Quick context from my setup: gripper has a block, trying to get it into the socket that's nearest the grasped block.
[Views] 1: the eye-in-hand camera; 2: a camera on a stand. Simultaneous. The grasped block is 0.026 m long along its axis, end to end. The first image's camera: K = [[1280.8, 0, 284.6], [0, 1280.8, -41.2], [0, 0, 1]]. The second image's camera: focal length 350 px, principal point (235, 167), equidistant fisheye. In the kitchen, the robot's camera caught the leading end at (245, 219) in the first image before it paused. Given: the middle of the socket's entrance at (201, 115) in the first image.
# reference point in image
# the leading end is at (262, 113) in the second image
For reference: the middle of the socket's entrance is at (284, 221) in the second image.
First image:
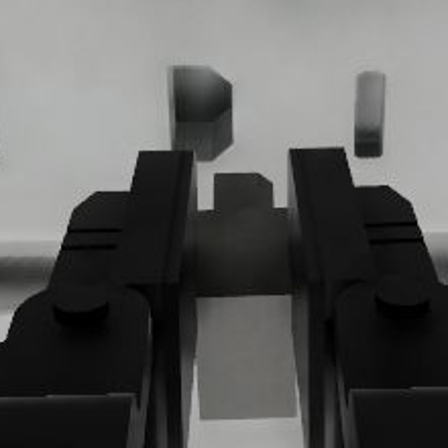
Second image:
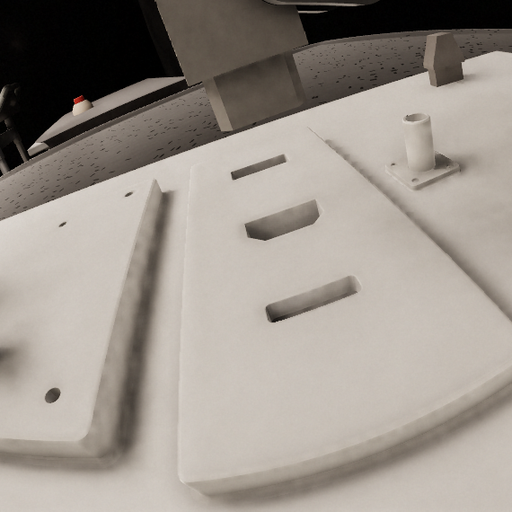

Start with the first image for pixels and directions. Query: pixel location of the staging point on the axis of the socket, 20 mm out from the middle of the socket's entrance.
(196, 194)

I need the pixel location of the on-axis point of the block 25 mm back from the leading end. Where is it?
(245, 354)

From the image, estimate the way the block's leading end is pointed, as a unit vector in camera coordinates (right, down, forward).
[-0.03, -0.49, 0.87]

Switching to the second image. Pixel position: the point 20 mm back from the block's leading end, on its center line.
(225, 10)

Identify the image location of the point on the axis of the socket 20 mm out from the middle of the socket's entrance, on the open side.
(260, 143)

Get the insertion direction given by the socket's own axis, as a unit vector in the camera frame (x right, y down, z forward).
[0.31, 0.88, 0.36]

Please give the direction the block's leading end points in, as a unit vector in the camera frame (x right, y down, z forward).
[0.34, 0.87, 0.36]

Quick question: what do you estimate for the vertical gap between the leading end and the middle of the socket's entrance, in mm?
27.8 mm

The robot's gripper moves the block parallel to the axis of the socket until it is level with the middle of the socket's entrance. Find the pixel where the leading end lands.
(299, 234)

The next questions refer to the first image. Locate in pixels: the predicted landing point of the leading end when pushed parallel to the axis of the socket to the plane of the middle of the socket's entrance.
(245, 105)

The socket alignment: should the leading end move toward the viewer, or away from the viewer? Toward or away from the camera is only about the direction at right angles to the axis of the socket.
away

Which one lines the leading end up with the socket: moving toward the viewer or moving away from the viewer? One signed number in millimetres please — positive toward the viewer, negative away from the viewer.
-2.1

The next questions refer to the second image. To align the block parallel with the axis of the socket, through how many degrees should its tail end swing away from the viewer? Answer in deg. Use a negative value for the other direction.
0
